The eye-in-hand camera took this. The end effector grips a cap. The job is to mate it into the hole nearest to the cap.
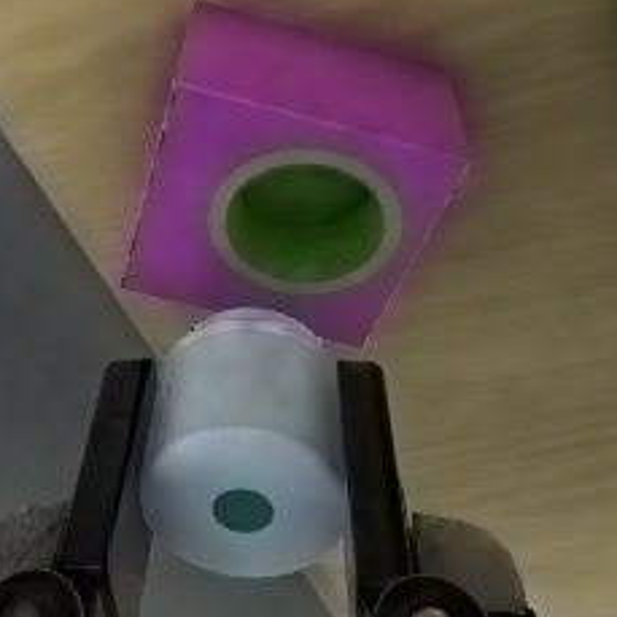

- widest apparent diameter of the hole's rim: 160 px
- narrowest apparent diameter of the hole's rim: 119 px
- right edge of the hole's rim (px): [385, 230]
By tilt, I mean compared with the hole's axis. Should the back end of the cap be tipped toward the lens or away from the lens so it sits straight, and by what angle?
Away from the lens, 10°
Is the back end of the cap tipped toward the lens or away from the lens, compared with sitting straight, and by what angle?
Toward the lens, 10°
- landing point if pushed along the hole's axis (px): [261, 237]
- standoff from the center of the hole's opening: 32 mm
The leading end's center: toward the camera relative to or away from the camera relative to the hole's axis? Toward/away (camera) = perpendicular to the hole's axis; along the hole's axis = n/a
away
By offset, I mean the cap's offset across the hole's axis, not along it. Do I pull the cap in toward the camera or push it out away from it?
Pull it in toward the camera, 3 mm.
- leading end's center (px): [253, 367]
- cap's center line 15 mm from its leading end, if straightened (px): [248, 446]
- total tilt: 10 degrees
